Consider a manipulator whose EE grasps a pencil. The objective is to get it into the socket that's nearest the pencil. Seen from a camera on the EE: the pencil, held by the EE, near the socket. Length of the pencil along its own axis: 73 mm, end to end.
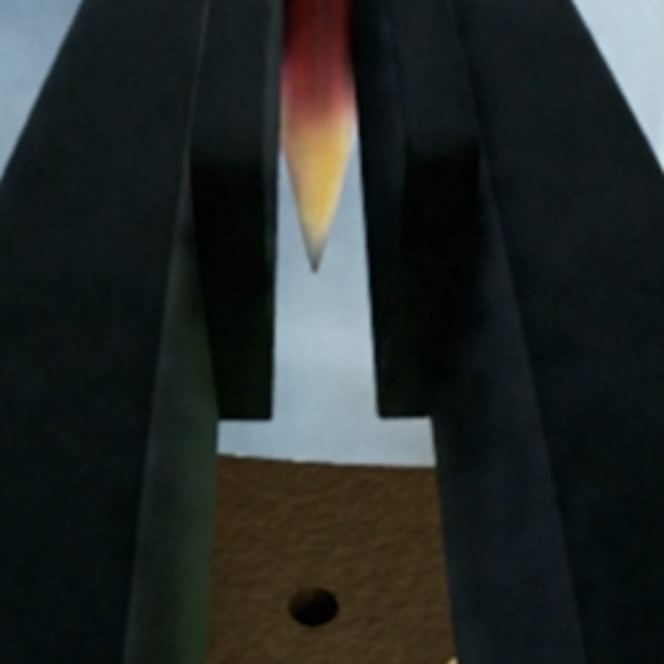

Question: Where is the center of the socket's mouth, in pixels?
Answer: (313, 606)

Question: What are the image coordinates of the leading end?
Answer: (314, 271)

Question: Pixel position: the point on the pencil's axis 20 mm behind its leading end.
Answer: (316, 79)

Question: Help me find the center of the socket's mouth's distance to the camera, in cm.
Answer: 13.9 cm

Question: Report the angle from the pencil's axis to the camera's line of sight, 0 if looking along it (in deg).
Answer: 55°

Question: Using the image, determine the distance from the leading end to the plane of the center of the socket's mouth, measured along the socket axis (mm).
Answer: 63.4 mm

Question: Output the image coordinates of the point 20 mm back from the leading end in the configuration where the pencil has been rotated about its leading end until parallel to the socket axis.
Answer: (314, 90)

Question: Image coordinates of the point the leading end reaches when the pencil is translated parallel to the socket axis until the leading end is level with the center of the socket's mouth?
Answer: (315, 597)

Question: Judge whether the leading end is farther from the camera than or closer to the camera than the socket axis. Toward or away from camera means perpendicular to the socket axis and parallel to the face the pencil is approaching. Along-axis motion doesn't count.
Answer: farther

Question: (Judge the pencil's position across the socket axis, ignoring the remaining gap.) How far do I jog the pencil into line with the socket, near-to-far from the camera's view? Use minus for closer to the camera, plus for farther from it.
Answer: -1.6 mm

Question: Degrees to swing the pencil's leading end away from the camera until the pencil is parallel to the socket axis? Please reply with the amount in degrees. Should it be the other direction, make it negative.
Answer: 6

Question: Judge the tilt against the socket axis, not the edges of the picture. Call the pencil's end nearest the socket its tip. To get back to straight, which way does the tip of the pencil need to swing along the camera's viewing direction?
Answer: Away from the camera

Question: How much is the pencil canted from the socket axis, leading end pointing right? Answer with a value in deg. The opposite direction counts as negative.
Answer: -1
